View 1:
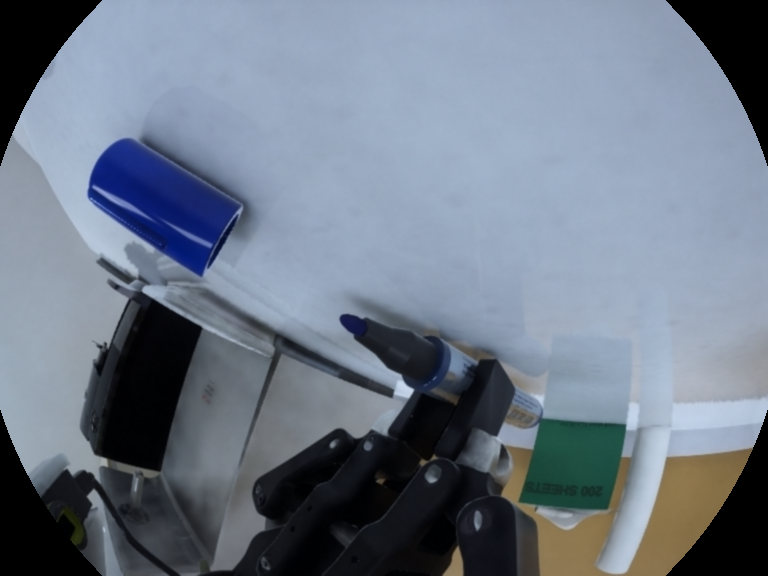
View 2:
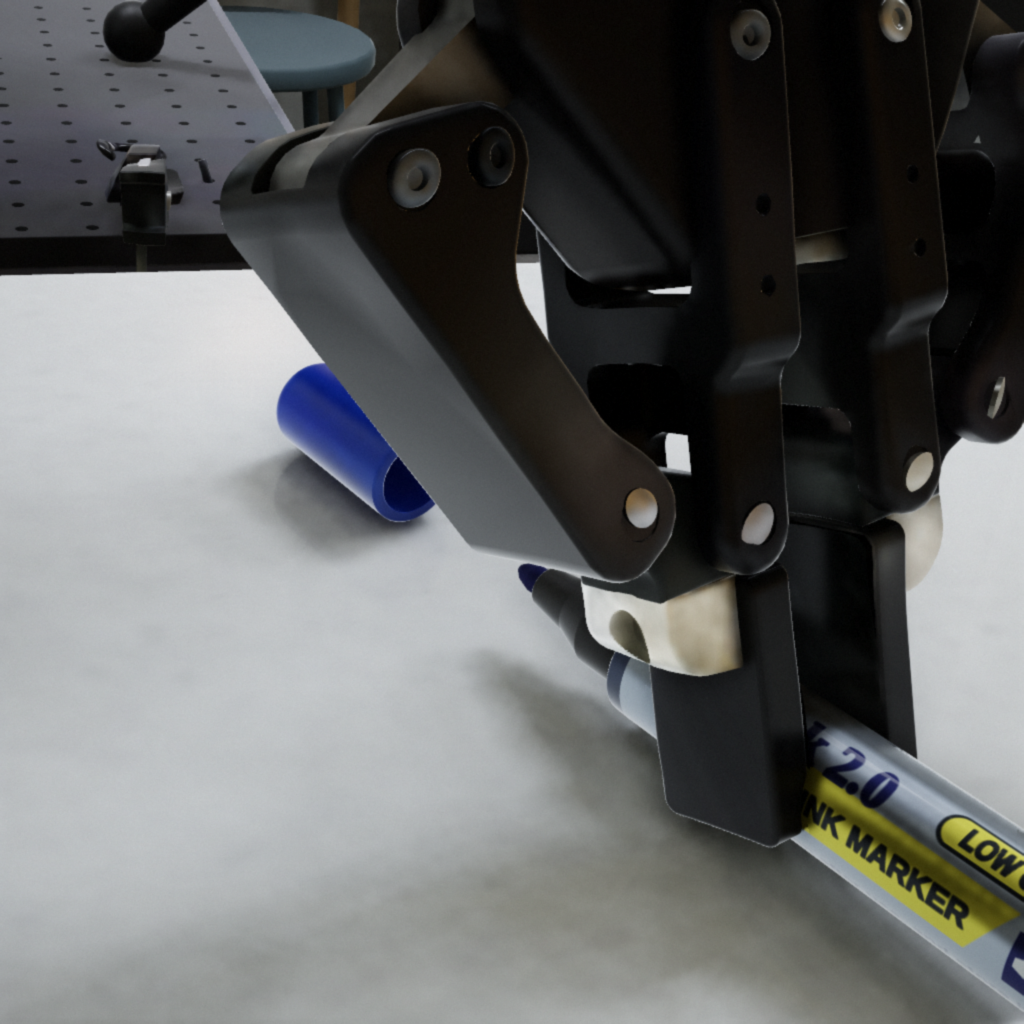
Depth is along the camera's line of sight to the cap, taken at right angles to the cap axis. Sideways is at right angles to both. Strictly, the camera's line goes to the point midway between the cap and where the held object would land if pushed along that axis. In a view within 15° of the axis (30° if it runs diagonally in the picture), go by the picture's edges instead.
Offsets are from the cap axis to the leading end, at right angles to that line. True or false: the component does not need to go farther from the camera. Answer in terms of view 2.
False

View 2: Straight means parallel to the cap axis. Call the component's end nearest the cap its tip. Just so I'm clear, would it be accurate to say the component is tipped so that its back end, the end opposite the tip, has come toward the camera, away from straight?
Yes

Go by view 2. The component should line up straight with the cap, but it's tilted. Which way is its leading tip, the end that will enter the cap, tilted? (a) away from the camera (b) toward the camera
a
